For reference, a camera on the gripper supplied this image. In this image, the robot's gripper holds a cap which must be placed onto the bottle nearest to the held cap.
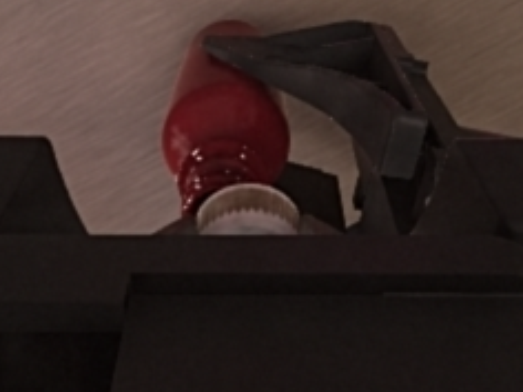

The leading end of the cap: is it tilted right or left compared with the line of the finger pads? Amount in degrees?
Unclear from this view: somewhere between 8° left and 50° right. A closer look or another angle would help.

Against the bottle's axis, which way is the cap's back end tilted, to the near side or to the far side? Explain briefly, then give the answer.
If it were straight, the cap would be seen about 37° from end-on
It's seen about 43° from end-on
Its back end leans 43 - 37 = 6° to the far side, so its leading end points to the near side
Answer: Far side

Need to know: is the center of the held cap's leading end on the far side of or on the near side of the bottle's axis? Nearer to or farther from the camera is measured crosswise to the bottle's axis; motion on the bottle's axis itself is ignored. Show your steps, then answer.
Leading end at (248, 226), bottle at (221, 218)
Gap along the axis ≈ 19.5 mm
Pushed straight on, it lands at (247, 186)
Its miss has a component of 32.1 px to the near side
Scale that way ≈ 2.7 px/mm
Offset = 32.1 / 2.7 = 11.9 mm
Answer: Near side
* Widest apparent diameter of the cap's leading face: 105 px
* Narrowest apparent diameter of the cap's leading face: 84 px
